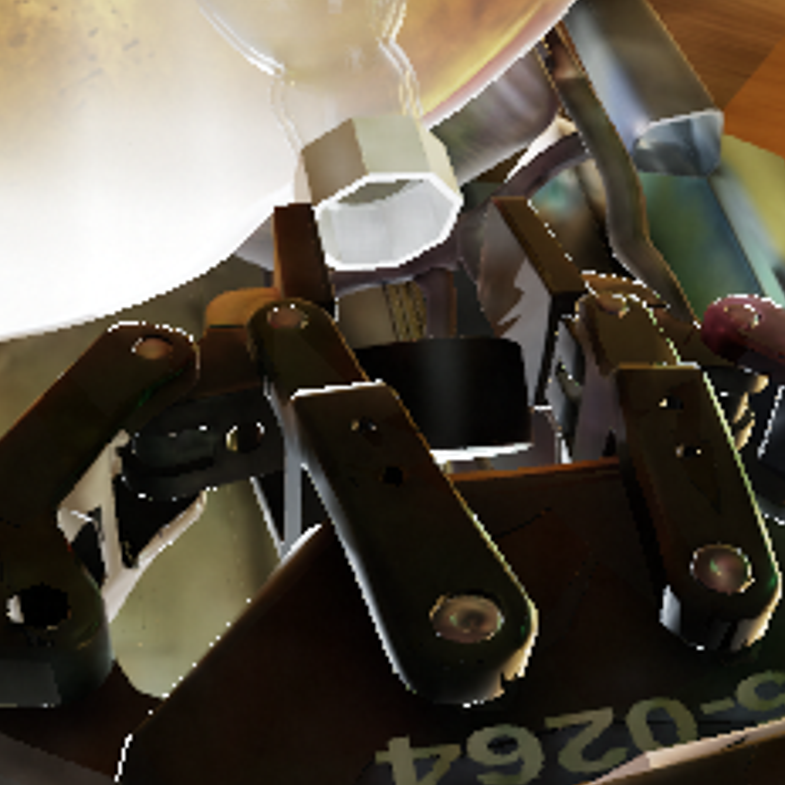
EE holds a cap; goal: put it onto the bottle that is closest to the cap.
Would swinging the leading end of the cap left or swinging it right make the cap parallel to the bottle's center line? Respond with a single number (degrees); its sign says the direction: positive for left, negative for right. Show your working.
Leading end at (417, 356)
10 mm back along its center line: (422, 415)
If it were straight, that would be at (431, 409)
The difference has a component of 9.9 px left
At about 6.17 px/mm, that's 9.9 / 6.17 = 1.6 mm
Its rear end leans asin(1.6 / 10) = 9° that way, so its leading end points right
So: +9

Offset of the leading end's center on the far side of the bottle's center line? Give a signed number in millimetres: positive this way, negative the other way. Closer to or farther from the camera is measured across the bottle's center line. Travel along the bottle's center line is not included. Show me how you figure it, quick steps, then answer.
Leading end at (417, 356), bottle at (383, 223)
Gap along the axis ≈ 28.2 mm
Pushed straight on, it lands at (380, 221)
Its miss has a component of 2.6 px towards the camera
Scale that way ≈ 3.12 px/mm
Offset = 2.6 / 3.12 = 0.8 mm
So: -0.8

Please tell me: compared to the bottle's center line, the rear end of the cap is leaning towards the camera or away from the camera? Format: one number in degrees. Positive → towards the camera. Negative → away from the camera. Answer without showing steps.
-17

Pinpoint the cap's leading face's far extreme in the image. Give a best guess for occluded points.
(425, 370)

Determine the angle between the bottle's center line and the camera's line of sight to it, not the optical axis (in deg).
55°

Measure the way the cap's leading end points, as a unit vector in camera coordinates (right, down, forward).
[-0.06, -0.93, 0.35]
